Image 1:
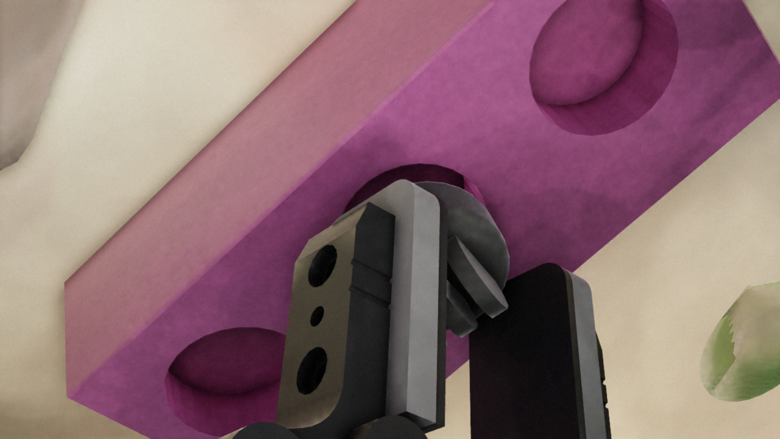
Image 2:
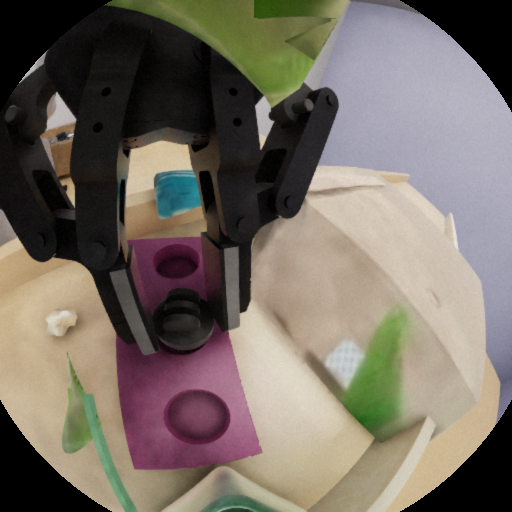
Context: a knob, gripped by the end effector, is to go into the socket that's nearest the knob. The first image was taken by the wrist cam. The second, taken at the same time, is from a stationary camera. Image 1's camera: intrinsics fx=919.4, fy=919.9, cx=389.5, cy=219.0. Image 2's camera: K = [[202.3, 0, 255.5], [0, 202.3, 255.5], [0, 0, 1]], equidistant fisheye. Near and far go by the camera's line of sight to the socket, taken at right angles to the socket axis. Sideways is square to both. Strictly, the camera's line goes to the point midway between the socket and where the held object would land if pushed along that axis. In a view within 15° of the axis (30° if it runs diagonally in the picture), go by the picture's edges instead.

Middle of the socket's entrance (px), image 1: [414, 231]
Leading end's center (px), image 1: [421, 244]
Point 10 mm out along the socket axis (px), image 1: [432, 263]
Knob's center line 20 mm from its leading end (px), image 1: [455, 320]
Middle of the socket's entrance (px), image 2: [181, 328]
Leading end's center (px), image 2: [184, 325]
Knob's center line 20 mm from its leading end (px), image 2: [181, 304]
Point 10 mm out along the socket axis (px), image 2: [179, 321]
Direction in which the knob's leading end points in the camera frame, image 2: [-0.23, 0.69, 0.69]
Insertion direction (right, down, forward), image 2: [-0.24, 0.64, 0.73]
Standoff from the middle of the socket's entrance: 6.4 mm
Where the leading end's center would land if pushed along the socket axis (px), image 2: [185, 329]
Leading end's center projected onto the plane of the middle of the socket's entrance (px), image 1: [409, 223]

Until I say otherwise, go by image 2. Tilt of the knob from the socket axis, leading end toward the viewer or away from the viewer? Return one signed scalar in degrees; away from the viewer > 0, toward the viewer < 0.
-3.3

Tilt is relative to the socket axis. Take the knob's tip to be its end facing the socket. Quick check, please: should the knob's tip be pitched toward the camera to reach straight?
No
